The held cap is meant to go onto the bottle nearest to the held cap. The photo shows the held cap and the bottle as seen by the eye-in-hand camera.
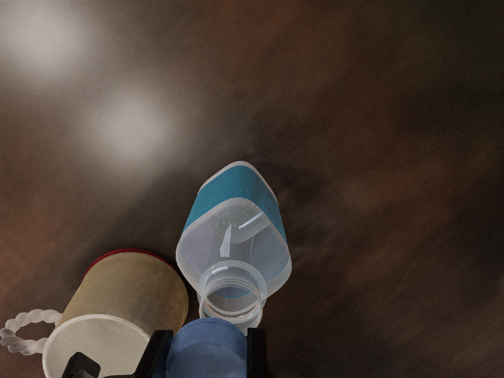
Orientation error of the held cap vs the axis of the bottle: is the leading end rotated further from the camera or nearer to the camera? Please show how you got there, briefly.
If it were straight, the held cap would be seen about 38° from end-on
It's seen about 33° from end-on
Its tail end leans 38 - 33 = 5° nearer to the camera, so its leading end points further from the camera
=> further
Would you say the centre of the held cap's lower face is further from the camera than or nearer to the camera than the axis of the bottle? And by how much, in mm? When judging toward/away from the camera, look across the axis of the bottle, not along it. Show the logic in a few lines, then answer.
Leading end at [210, 353], bottle at [230, 312]
Gap along the axis ≈ 17.4 mm
Pushed straight on, it lands at [213, 326]
Its miss has a component of 15.1 px further from the camera
Scale that way ≈ 2.06 px/mm
Offset = 15.1 / 2.06 = 7.3 mm
=> 7.3 mm further
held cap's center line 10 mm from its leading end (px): [208, 369]
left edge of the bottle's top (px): [198, 310]
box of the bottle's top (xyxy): [199, 284, 262, 340]
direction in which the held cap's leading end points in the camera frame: [-0.02, -0.19, 0.98]
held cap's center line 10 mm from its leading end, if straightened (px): [207, 372]
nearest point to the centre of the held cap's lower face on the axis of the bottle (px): [229, 338]
